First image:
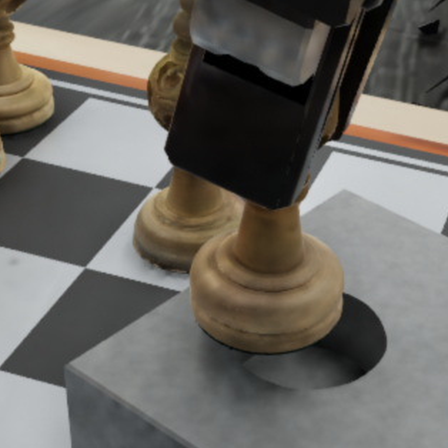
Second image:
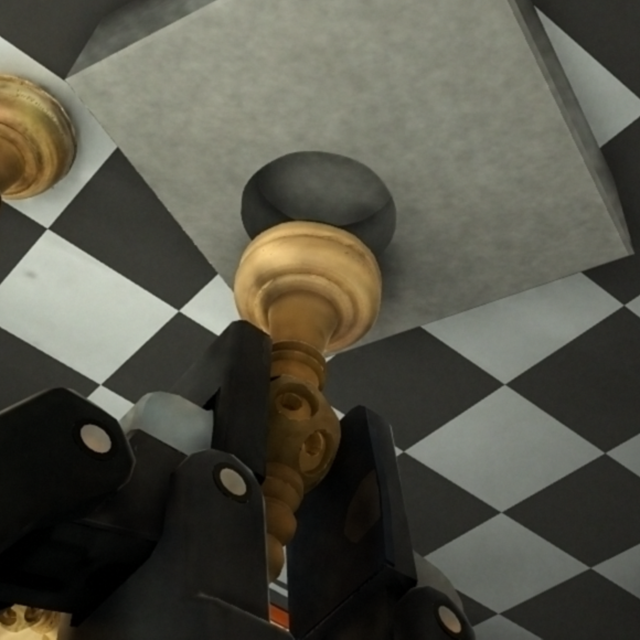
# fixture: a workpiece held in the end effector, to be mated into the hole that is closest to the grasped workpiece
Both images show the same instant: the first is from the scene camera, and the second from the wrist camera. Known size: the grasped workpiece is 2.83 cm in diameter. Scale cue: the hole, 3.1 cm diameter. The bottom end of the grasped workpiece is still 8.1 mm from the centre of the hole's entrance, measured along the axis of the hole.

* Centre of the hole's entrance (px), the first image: (306, 333)
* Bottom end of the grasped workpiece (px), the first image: (265, 306)
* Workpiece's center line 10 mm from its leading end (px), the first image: (268, 263)
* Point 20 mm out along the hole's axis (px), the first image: (313, 249)
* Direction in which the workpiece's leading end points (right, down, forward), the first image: [-0.11, 0.82, 0.56]
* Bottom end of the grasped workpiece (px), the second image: (310, 274)
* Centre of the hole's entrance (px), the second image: (317, 216)
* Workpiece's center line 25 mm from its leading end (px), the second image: (296, 364)
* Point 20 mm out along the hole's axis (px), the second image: (308, 282)
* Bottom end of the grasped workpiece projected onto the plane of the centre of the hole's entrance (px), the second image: (314, 248)
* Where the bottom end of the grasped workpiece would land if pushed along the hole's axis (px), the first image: (264, 340)
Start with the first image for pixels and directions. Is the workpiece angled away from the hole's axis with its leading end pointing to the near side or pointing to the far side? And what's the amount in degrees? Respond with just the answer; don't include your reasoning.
0.6 degrees to the near side
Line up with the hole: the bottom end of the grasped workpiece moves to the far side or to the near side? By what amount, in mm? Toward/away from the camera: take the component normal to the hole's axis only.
2.7 mm to the far side
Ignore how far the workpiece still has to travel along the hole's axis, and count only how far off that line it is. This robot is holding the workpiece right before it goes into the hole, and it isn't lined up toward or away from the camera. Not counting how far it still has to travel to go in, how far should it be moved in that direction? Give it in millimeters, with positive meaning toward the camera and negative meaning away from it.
-2.7 mm
